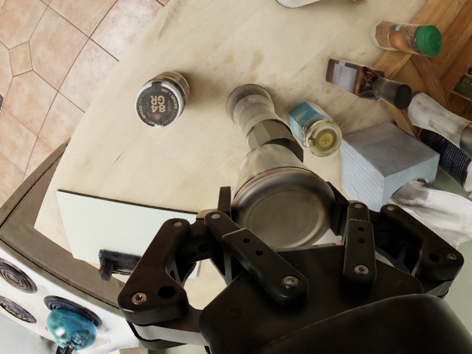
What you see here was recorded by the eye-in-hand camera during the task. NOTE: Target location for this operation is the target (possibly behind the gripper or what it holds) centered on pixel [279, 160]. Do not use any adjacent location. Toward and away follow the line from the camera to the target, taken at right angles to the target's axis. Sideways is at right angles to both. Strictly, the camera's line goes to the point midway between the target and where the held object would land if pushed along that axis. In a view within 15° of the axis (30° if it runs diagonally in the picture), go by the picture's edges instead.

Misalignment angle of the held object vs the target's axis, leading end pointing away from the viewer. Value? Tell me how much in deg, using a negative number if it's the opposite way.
+4
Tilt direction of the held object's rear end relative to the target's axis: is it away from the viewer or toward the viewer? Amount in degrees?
toward, 4 degrees
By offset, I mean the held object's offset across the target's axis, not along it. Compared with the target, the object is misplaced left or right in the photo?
Left
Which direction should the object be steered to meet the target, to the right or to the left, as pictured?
It should be steered to the right.
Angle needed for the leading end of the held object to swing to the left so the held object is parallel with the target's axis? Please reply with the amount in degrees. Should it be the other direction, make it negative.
+2
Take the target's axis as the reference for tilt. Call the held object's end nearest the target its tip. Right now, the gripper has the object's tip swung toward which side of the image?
Right
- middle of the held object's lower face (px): (269, 172)
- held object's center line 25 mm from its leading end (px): (274, 188)
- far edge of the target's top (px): (288, 179)
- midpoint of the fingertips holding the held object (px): (274, 193)
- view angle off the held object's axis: 30 degrees
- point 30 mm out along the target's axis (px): (290, 179)
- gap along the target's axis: 11 mm
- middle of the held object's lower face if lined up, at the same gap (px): (283, 166)
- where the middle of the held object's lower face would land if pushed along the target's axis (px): (266, 165)
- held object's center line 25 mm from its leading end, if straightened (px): (276, 190)
